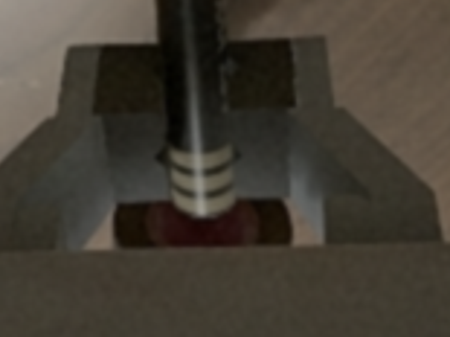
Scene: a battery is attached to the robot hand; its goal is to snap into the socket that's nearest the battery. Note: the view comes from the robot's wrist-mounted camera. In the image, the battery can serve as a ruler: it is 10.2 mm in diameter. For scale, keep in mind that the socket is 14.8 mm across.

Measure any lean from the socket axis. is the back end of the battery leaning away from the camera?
yes

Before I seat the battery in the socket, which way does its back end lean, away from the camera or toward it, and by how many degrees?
Away from the camera, by 9.5 degrees.

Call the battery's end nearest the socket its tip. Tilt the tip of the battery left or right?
Left

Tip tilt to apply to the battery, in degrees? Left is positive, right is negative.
+6.8°

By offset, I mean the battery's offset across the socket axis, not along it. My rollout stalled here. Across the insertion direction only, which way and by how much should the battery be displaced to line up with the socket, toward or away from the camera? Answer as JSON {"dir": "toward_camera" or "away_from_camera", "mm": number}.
{"dir": "away_from_camera", "mm": 3.6}

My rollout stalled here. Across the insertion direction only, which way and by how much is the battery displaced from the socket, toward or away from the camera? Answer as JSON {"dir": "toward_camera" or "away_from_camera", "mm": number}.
{"dir": "toward_camera", "mm": 3.6}

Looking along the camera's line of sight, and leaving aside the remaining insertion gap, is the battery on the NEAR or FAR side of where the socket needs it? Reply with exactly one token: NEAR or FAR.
NEAR
